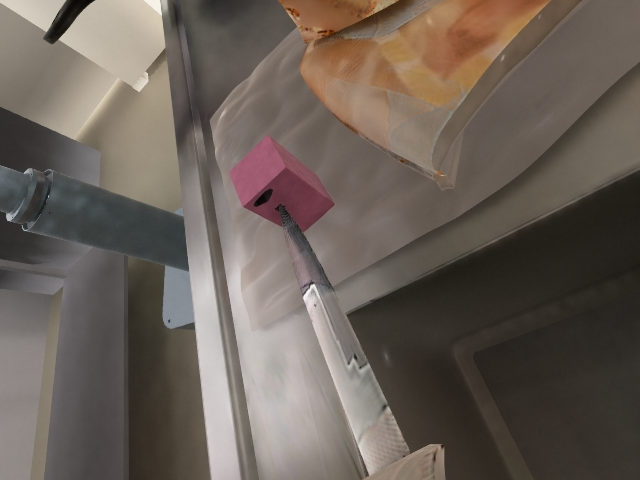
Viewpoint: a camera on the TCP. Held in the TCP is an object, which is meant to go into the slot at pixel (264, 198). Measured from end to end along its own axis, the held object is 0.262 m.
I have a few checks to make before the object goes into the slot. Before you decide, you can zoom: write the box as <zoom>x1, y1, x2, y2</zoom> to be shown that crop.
<zoom>220, 160, 320, 260</zoom>
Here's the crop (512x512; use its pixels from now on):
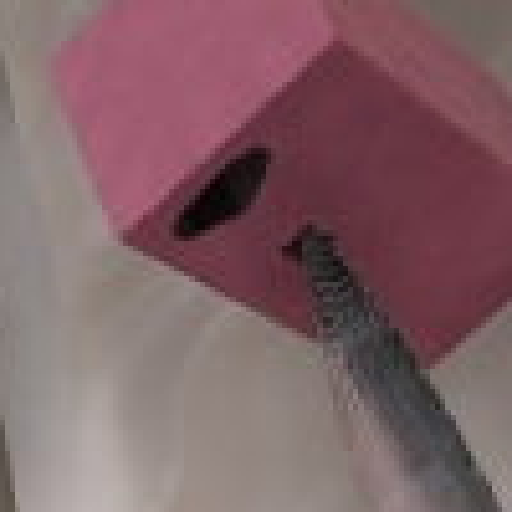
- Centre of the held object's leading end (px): (310, 234)
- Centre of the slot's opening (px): (226, 197)
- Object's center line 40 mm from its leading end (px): (419, 481)
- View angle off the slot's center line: 47°
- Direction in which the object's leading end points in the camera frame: [-0.36, -0.71, 0.61]
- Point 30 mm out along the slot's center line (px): (312, 381)
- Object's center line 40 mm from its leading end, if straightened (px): (438, 491)
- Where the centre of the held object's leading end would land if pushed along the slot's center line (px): (290, 193)
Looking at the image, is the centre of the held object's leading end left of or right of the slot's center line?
Right
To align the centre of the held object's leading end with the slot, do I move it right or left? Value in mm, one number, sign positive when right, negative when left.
-7.1
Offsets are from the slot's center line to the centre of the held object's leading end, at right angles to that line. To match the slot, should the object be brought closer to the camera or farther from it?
Closer
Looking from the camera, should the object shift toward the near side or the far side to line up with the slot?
Near side
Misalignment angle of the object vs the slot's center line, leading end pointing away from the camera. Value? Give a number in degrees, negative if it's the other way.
5
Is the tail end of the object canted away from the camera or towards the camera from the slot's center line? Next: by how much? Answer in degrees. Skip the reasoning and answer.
Towards, 5°
